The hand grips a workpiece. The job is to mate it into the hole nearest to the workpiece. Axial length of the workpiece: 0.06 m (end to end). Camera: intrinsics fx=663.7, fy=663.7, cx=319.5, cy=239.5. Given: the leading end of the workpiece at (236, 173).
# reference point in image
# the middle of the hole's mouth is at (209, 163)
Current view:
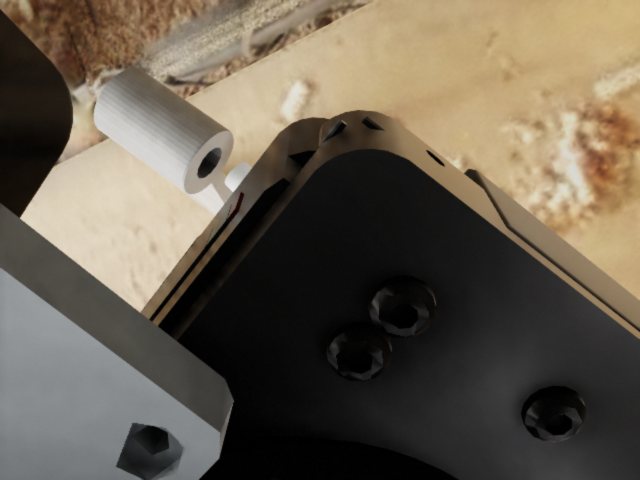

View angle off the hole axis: 67 degrees
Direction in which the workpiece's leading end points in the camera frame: [-0.69, -0.69, 0.21]
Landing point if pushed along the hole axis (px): (219, 161)
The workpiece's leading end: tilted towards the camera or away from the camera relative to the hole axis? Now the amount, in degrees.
Away, 1 degree
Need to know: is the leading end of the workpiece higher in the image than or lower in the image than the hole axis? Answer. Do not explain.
Higher
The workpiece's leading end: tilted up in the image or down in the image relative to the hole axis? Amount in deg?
Up, 10 degrees
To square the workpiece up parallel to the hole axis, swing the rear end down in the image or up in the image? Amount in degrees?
Up, 10 degrees
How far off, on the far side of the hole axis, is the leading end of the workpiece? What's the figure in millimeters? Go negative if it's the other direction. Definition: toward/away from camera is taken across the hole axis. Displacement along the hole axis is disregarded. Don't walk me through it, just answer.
4.7
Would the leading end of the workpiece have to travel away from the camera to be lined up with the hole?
No
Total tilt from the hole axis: 10 degrees
